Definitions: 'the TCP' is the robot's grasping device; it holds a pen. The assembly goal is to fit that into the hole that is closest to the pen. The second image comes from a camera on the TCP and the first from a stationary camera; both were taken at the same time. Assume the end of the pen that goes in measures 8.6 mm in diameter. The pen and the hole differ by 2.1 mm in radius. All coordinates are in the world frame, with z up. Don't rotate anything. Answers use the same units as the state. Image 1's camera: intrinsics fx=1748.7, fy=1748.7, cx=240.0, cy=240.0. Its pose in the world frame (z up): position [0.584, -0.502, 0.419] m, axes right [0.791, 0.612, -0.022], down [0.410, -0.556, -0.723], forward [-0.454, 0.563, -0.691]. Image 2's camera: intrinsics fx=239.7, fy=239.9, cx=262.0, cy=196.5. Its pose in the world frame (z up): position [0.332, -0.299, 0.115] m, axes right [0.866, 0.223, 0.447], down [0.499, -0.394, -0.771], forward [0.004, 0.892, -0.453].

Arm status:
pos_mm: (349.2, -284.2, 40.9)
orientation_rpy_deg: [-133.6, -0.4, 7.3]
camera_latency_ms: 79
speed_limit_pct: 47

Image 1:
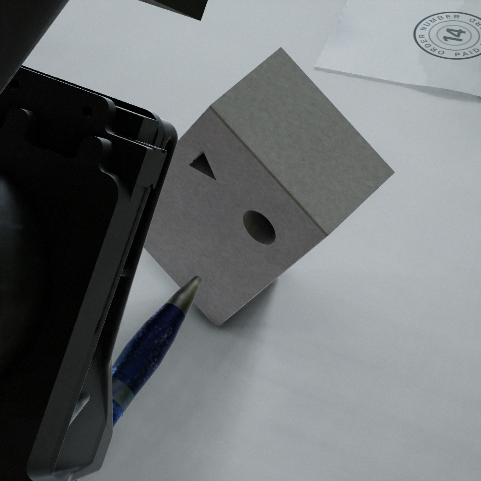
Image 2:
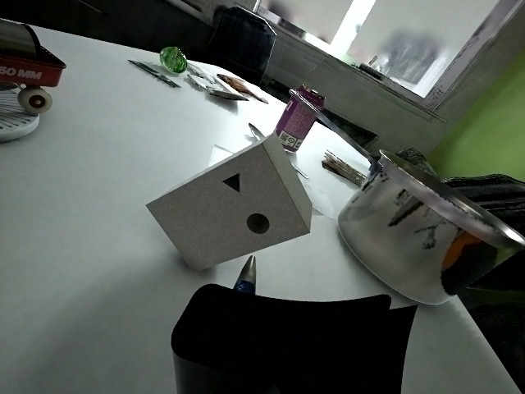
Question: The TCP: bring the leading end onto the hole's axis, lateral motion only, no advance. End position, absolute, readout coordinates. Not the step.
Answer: (345.8, -284.2, 33.9)
